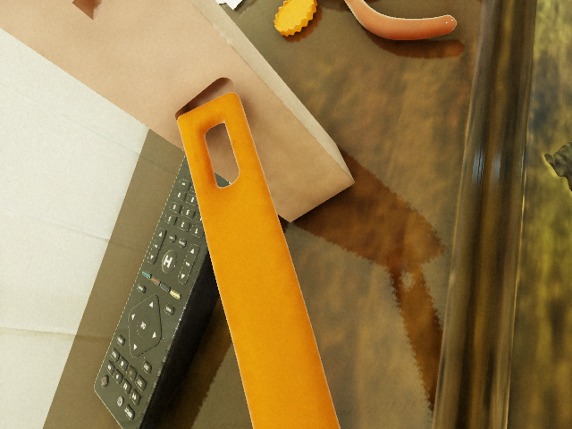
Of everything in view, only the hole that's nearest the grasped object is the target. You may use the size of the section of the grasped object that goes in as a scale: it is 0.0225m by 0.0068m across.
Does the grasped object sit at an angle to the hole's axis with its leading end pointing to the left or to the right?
Left

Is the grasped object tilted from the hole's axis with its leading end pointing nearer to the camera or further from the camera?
Nearer

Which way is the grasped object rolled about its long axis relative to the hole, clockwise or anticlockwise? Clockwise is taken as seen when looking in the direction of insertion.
Clockwise

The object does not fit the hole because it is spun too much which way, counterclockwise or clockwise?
clockwise

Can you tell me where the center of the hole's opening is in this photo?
[205, 102]

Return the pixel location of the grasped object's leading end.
[207, 106]

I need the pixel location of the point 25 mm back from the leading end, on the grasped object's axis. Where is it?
[225, 169]

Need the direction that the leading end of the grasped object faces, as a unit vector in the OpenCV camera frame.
[-0.30, -0.87, 0.38]

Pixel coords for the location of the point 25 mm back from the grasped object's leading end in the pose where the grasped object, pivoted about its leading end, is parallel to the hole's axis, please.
[220, 159]

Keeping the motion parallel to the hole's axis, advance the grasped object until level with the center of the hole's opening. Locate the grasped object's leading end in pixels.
[205, 101]

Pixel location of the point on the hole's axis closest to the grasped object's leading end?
[206, 107]
